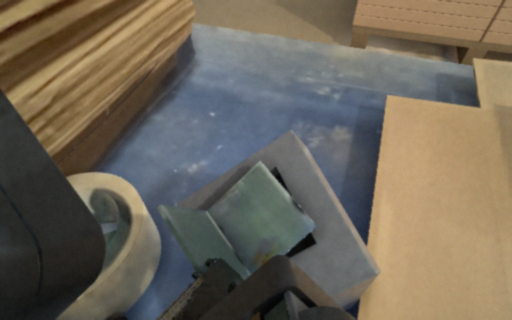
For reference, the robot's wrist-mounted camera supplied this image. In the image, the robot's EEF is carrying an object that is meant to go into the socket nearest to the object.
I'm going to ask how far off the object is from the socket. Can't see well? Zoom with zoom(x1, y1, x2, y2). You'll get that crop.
zoom(180, 80, 420, 320)
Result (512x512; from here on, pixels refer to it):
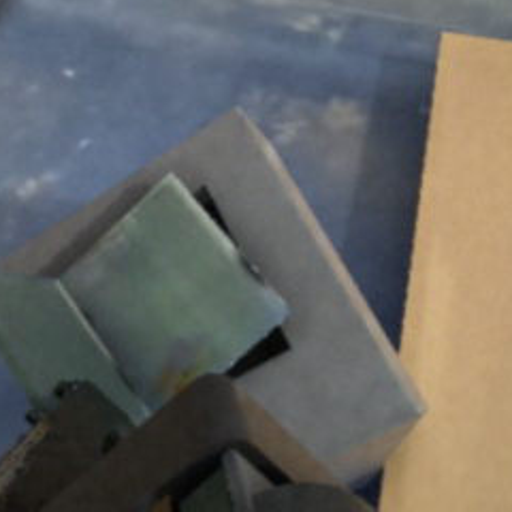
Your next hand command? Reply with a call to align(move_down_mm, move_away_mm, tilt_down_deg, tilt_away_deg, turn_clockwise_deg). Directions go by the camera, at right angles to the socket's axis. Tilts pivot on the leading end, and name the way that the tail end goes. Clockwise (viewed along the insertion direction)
align(1.4, 0.1, -2, 4, 12)
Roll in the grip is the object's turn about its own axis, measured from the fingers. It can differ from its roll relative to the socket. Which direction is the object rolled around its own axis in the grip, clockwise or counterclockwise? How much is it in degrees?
1.2° counterclockwise
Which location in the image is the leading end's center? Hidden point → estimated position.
(165, 297)
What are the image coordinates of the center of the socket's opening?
(171, 304)
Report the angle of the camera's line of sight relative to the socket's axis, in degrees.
24.3
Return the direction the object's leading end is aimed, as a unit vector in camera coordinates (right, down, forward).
[0.35, 0.22, 0.91]
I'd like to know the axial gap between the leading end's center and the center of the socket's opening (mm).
4.5
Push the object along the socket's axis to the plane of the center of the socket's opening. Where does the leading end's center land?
(173, 299)
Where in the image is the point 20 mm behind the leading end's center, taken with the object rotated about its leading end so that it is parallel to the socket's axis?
(128, 288)
